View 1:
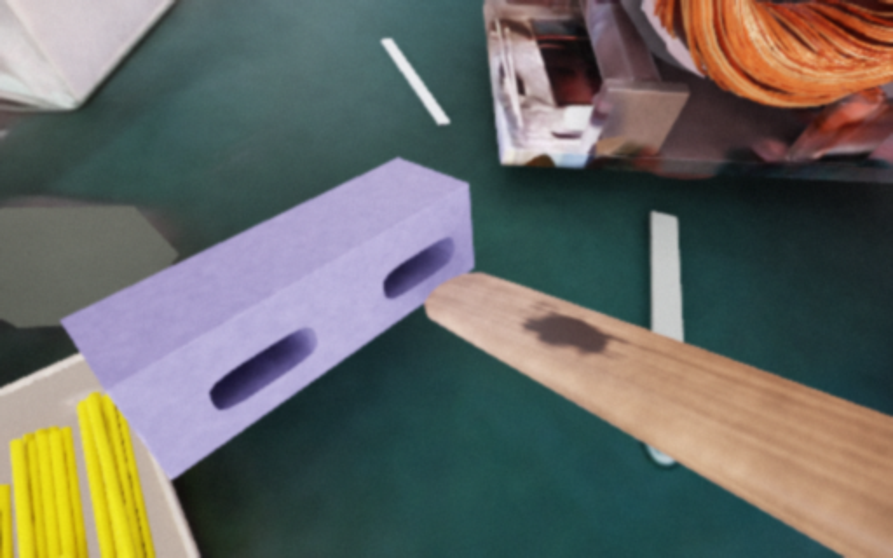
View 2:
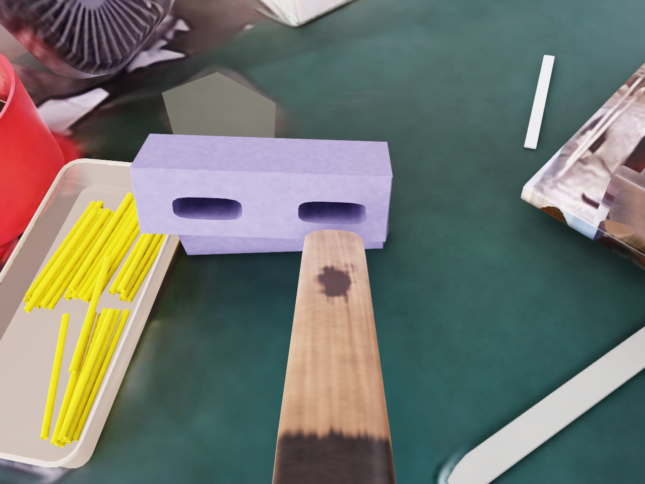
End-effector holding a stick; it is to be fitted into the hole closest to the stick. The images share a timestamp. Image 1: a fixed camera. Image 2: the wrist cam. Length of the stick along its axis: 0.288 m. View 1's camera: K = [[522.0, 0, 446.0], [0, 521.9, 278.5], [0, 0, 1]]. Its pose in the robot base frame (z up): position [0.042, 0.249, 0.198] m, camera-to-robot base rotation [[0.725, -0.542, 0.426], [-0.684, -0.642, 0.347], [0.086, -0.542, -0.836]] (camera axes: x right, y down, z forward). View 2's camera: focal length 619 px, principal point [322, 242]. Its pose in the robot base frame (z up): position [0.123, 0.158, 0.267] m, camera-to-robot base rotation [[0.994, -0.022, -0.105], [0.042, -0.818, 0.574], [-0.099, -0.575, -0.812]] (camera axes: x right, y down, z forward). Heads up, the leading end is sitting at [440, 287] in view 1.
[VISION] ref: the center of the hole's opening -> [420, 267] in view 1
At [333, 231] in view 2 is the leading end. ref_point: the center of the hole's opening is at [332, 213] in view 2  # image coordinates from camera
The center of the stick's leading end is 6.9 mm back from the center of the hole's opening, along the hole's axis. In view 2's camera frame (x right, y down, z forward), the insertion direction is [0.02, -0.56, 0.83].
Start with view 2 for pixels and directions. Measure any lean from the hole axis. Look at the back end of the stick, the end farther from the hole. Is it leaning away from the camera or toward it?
Toward it
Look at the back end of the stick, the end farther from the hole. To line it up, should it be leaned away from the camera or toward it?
Away
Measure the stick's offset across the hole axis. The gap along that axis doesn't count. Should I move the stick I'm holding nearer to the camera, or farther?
I should move it nearer.
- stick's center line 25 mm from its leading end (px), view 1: [510, 319]
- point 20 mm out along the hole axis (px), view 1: [473, 295]
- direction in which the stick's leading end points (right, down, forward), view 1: [-0.70, -0.30, 0.65]
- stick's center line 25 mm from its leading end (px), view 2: [333, 265]
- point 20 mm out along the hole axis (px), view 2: [332, 241]
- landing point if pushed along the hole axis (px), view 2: [333, 222]
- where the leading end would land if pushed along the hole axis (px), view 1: [423, 278]
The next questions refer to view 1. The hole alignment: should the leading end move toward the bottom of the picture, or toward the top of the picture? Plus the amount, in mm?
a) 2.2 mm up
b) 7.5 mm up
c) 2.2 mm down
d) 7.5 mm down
a
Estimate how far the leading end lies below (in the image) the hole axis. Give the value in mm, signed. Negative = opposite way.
2.2
